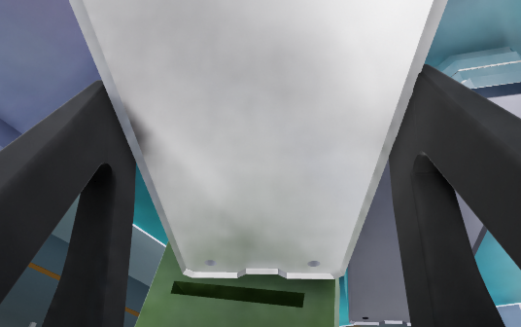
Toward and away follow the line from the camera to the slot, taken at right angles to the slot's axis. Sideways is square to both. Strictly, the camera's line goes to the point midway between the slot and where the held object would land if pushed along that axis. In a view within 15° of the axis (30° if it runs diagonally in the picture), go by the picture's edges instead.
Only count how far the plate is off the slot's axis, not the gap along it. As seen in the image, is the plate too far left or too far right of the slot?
Too far right

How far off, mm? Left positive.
-12.2 mm

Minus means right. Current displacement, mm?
-12.2 mm

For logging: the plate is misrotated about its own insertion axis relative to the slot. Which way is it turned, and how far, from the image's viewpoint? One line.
counterclockwise 10 degrees

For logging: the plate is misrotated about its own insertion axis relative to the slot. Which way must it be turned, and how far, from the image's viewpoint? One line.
clockwise 10 degrees

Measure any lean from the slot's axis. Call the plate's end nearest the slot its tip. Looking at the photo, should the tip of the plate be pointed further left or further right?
It should be pointed further right.

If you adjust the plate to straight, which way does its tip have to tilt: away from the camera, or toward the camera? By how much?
Toward the camera, 6 degrees

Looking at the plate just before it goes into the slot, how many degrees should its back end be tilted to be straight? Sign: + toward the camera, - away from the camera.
-6°

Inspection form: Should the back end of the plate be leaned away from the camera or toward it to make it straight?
The back end should be leaned 6° away from the camera.

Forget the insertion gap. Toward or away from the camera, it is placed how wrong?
Too much toward the camera

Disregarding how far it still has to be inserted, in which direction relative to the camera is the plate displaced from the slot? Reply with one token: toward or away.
toward

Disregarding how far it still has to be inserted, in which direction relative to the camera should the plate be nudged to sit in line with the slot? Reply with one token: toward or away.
away
